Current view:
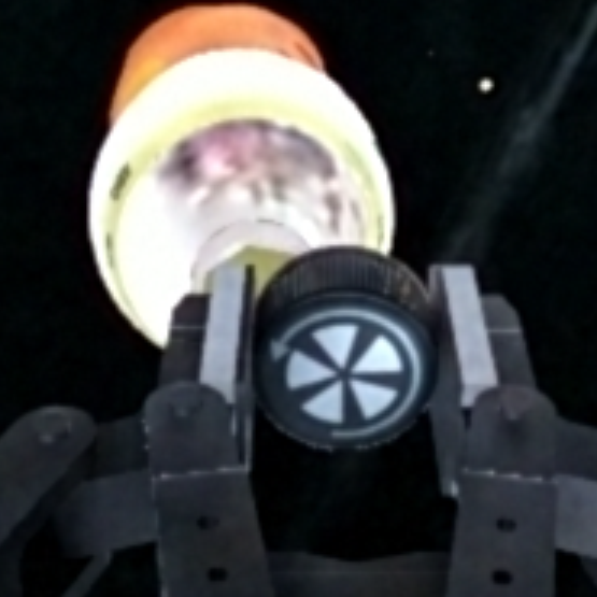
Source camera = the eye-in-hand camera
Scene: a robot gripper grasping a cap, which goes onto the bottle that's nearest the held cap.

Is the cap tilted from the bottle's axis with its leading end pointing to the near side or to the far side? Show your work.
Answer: Leading end at (342, 326)
10 mm back along its center line: (343, 355)
If it were straight, that would be at (350, 346)
The difference has a component of 7.3 px to the far side
At about 5.52 px/mm, that's 7.3 / 5.52 = 1.3 mm
Its tail end leans asin(1.3 / 10) = 7° that way, so its leading end points to the near side
Answer: near side
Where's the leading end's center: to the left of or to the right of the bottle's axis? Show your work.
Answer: Leading end at (342, 326), bottle at (259, 305)
Gap along the axis ≈ 9.1 mm
Pushed straight on, it lands at (336, 309)
Its miss has a component of 72.7 px right
Scale that way ≈ 5.53 px/mm
Offset = 72.7 / 5.53 = 13.1 mm
Answer: right
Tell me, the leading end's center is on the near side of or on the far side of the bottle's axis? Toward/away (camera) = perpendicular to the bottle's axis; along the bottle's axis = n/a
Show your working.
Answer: Leading end at (342, 326), bottle at (259, 305)
Gap along the axis ≈ 9.1 mm
Pushed straight on, it lands at (336, 309)
Its miss has a component of 24.4 px to the far side
Scale that way ≈ 5.22 px/mm
Offset = 24.4 / 5.22 = 4.7 mm
Answer: far side
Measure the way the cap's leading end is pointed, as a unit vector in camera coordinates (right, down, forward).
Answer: [0.01, -0.54, 0.84]
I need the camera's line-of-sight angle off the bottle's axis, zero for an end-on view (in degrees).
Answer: 19°
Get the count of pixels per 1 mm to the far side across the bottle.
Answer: 5.3
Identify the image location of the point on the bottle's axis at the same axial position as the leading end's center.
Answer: (263, 322)
